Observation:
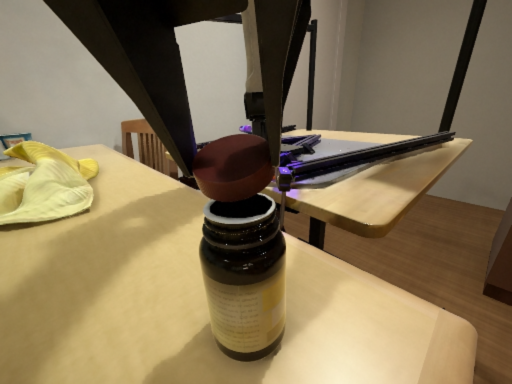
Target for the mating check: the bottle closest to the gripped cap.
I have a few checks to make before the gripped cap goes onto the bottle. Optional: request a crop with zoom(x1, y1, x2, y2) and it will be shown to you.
zoom(160, 100, 300, 240)
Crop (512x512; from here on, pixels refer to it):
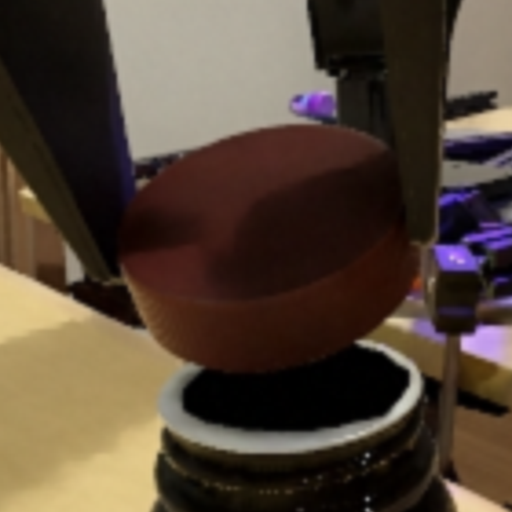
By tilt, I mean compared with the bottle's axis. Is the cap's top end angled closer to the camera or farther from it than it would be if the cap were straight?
It's angled closer to the camera.
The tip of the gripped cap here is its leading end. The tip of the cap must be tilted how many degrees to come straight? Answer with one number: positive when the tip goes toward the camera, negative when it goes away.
+22°
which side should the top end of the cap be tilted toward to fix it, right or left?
right
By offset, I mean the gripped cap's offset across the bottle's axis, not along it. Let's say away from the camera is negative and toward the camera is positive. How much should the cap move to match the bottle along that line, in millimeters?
+9 mm
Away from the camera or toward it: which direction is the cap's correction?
Toward the camera.
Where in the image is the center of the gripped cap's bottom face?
(279,267)
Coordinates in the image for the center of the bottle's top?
(290,381)
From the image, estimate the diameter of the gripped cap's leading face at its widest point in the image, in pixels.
288 px
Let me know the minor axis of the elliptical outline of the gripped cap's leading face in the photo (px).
177 px
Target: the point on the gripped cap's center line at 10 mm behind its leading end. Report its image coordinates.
(262,210)
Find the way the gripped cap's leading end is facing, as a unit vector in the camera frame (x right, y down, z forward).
[0.17, 0.70, 0.69]
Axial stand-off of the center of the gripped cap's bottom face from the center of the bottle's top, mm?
14 mm
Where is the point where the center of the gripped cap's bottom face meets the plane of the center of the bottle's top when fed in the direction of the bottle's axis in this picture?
(287,355)
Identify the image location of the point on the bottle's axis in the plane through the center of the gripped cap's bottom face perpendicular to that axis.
(283,287)
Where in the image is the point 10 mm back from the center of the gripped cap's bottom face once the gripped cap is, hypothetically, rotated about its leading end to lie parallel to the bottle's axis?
(274,197)
